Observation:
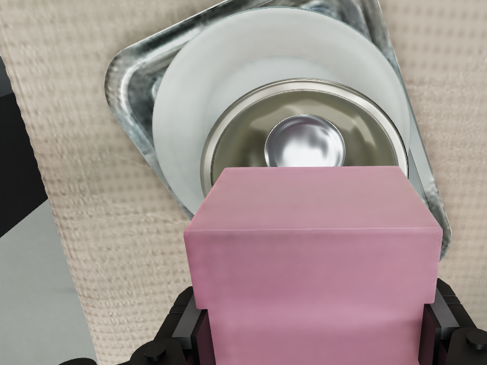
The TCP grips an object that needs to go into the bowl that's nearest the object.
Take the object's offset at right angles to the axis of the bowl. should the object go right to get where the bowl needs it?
no

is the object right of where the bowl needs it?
yes

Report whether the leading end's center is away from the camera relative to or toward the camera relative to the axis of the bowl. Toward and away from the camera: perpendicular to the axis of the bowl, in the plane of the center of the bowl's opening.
Toward

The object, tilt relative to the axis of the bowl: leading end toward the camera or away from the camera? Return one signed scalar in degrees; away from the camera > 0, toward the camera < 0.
6

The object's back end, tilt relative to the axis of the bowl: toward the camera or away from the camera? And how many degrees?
Toward, 6 deg

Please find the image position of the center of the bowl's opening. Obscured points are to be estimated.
(305, 184)

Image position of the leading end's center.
(314, 241)

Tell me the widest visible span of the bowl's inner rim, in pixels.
190 px

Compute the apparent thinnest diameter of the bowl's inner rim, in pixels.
169 px

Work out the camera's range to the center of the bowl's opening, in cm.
25.1 cm

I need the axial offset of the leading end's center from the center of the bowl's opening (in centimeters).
8.47 cm

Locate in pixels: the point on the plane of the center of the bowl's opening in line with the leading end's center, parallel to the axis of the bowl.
(311, 163)

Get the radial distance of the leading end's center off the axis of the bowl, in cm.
1.58 cm
